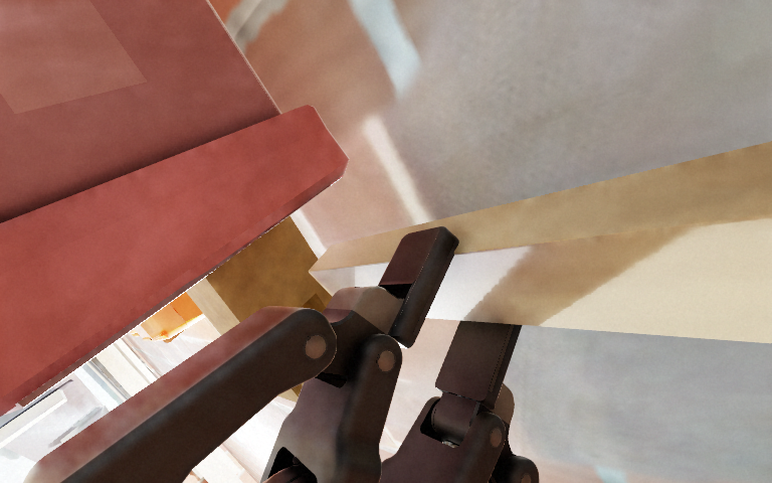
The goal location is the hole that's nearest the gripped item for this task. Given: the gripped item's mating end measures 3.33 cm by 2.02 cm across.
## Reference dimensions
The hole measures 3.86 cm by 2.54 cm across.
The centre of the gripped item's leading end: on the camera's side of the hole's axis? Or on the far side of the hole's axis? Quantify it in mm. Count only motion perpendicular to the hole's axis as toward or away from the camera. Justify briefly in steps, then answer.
Leading end at [339, 278], hole at [318, 329]
Gap along the axis ≈ 37.4 mm
Pushed straight in, it lands at [304, 282]
Its miss has a component of 15.1 px towards the camera
Scale that way ≈ 1.37 px/mm
Offset = 15.1 / 1.37 = 11.0 mm
=> 11.0 mm to the camera's side

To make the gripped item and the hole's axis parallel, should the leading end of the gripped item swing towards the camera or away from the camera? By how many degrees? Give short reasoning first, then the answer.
If it were straight, the gripped item would be seen about 36° from end-on
It's seen about 28° from end-on
Its rear end leans 36 - 28 = 8° towards the camera, so its leading end points away from the camera
=> 8° towards

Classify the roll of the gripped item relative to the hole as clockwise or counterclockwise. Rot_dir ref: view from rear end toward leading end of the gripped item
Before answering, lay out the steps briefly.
Across its leading end, its midline runs from [319, 257] to [357, 298]
Matched to the hole, that would run from [322, 254] to [354, 302]
So it's rolled about 9° counterclockwise
=> Counterclockwise

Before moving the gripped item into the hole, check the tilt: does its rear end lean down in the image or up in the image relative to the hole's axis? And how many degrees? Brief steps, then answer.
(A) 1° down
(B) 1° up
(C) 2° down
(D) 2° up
Leading end at [339, 278]
50 mm back along its center line: [392, 275]
If it were straight, that would be at [402, 272]
The difference has a component of 3.7 px down in the image
At about 2.2 px/mm, that's 3.7 / 2.2 = 1.7 mm
Its rear end leans asin(1.7 / 50) = 2° that way, so its leading end points up in the image
=> C
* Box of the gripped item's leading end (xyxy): [307, 245, 367, 312]
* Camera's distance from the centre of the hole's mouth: 24.6 cm
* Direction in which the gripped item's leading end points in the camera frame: [-0.58, 0.11, 0.81]
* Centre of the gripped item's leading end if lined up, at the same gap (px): [354, 331]
